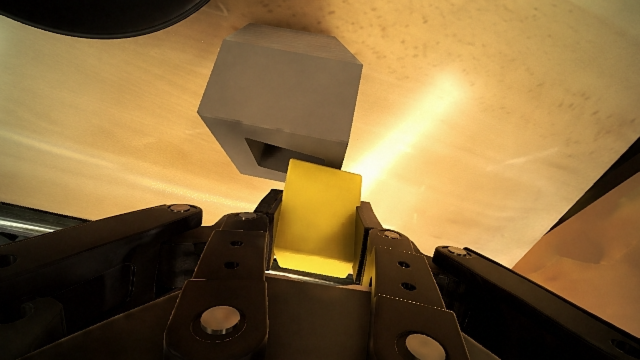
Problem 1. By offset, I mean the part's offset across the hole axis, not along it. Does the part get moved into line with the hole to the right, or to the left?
left

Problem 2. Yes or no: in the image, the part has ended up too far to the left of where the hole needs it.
No

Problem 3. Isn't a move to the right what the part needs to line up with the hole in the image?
No

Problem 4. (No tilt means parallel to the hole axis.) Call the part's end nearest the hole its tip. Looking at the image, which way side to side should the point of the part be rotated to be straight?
Right

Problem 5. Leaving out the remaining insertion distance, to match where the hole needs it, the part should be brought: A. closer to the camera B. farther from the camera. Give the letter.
A

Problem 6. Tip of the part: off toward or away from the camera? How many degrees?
Away, 9.8°
